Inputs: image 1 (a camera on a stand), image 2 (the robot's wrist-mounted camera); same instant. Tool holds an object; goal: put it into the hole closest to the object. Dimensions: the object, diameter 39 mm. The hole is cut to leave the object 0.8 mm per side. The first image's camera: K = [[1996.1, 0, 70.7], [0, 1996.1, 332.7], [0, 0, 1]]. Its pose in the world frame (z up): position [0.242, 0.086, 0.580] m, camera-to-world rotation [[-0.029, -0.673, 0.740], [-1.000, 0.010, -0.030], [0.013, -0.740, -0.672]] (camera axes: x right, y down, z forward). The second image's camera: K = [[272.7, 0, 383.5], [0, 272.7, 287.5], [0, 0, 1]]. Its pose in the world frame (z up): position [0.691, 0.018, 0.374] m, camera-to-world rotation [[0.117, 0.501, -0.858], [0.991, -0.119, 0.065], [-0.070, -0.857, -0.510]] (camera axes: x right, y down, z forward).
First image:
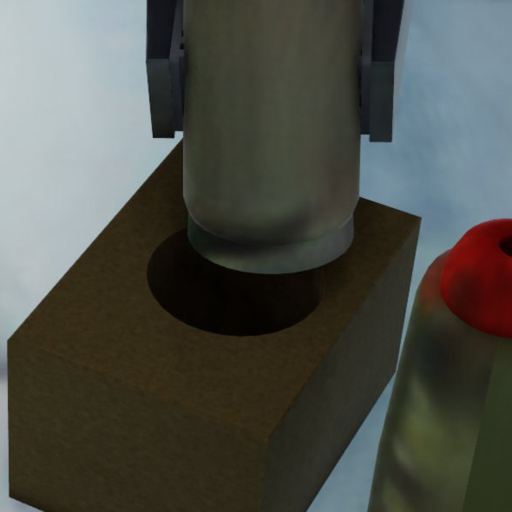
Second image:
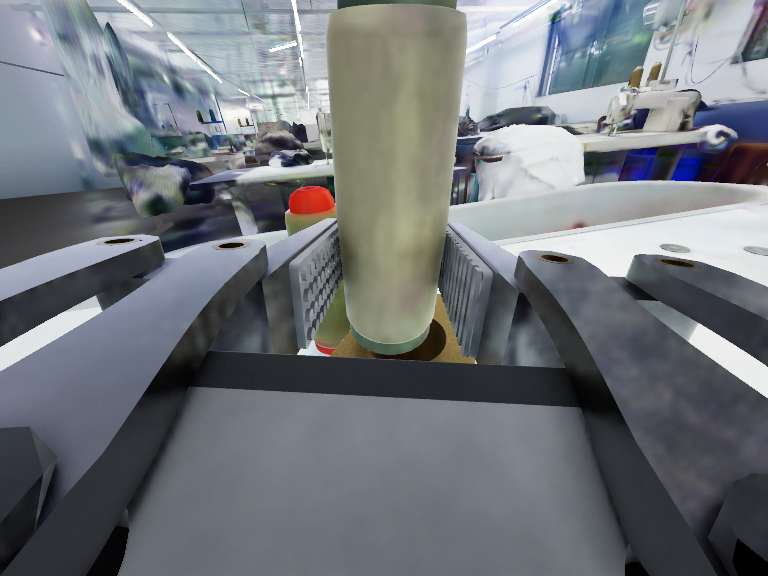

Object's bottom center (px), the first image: [270, 231]
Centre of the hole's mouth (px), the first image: [235, 276]
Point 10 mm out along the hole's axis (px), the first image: [238, 242]
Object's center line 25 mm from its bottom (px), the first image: [271, 132]
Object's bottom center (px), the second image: [389, 321]
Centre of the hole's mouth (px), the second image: [404, 335]
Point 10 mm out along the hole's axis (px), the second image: [404, 319]
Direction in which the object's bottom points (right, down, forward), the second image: [0.00, 0.76, 0.65]
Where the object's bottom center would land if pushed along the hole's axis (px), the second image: [391, 340]
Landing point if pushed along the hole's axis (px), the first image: [266, 270]
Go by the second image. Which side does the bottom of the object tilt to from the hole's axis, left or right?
Left
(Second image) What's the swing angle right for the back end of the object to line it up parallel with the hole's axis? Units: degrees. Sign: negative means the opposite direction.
-4
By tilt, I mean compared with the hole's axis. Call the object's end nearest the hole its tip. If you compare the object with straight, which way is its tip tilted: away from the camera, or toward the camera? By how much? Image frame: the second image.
Away from the camera, 10 degrees
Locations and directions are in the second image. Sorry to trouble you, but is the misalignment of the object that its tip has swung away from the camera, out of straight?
Yes
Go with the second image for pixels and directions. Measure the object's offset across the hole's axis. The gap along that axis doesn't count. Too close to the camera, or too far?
Too close.
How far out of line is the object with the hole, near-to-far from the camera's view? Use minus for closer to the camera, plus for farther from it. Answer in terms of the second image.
-2.9 mm
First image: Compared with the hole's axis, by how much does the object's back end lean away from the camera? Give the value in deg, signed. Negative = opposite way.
9
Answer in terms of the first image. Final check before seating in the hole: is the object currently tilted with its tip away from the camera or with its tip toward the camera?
It is tilted with its tip 9° toward the camera.
